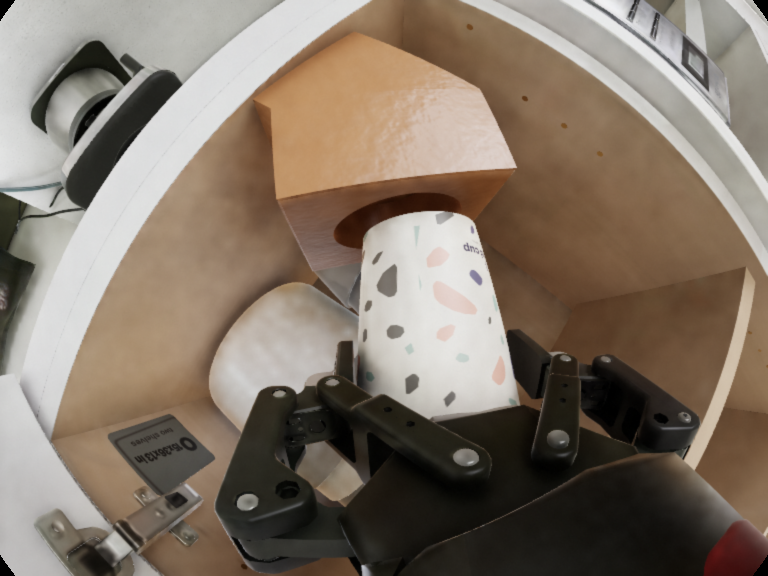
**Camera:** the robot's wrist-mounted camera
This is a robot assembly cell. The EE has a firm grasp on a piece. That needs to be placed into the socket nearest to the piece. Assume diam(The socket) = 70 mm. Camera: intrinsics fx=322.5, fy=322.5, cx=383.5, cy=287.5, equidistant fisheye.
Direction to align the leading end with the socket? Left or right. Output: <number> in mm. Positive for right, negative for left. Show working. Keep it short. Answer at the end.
Leading end at [419, 236], socket at [398, 224]
Gap along the axis ≈ 8.9 mm
Pushed straight in, it lands at [415, 220]
Its miss has a component of 17.9 px right
Scale that way ≈ 1.86 px/mm
Offset = 17.9 / 1.86 = 9.6 mm
=> -9.6
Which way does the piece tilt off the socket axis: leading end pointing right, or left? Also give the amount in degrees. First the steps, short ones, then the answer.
Leading end at [419, 236]
50 mm back along its center line: [429, 330]
If it were straight, that would be at [442, 329]
The difference has a component of 12.5 px left
At about 2.01 px/mm, that's 12.5 / 2.01 = 6.2 mm
Its rear end leans asin(6.2 / 50) = 7° that way, so its leading end points right
=> right, 7°
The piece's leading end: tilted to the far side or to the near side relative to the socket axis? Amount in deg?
far side, 3°
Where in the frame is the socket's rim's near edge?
[388, 197]
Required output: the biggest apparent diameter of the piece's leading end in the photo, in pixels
113 px
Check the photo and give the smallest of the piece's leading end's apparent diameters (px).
43 px
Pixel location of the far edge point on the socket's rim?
[404, 243]
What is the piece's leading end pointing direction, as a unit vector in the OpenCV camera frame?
[-0.08, -0.97, 0.23]
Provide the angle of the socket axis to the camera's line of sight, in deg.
69°
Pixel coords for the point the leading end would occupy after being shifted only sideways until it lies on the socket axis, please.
[401, 240]
